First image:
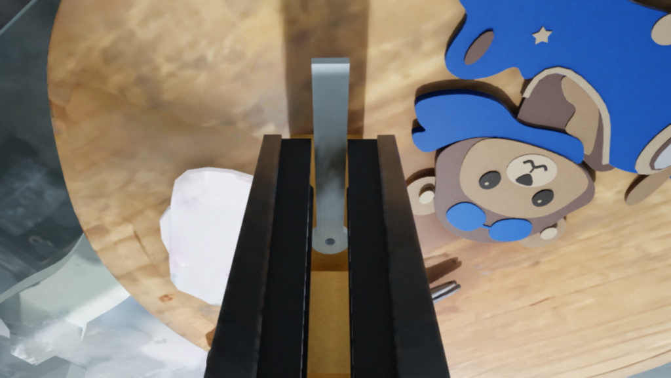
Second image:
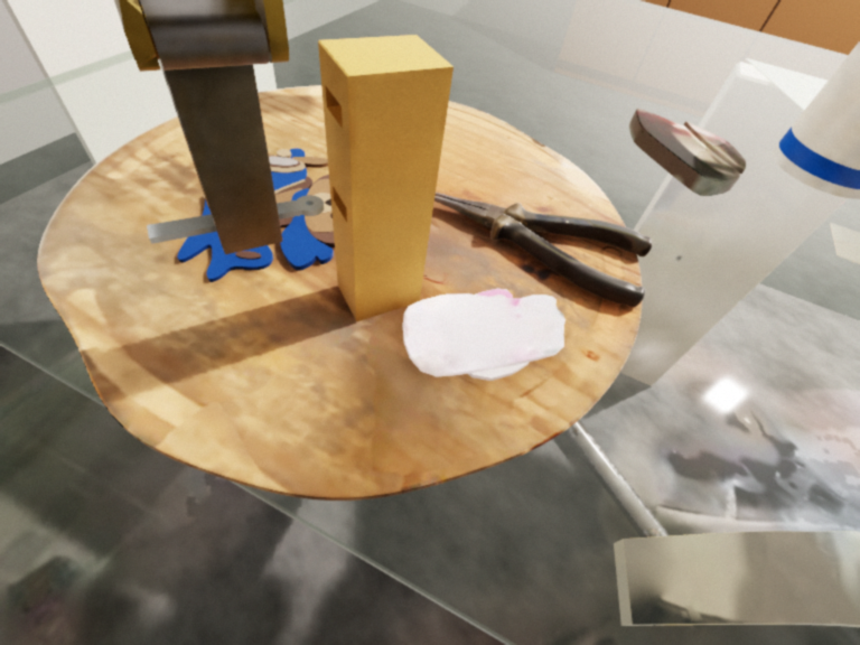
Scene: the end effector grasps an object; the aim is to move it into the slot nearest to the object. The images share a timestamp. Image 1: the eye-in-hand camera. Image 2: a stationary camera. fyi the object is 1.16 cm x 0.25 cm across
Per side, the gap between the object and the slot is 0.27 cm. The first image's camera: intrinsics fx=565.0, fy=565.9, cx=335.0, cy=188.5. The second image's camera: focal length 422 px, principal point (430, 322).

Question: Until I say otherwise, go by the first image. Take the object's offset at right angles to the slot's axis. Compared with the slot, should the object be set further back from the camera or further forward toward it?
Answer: Further back
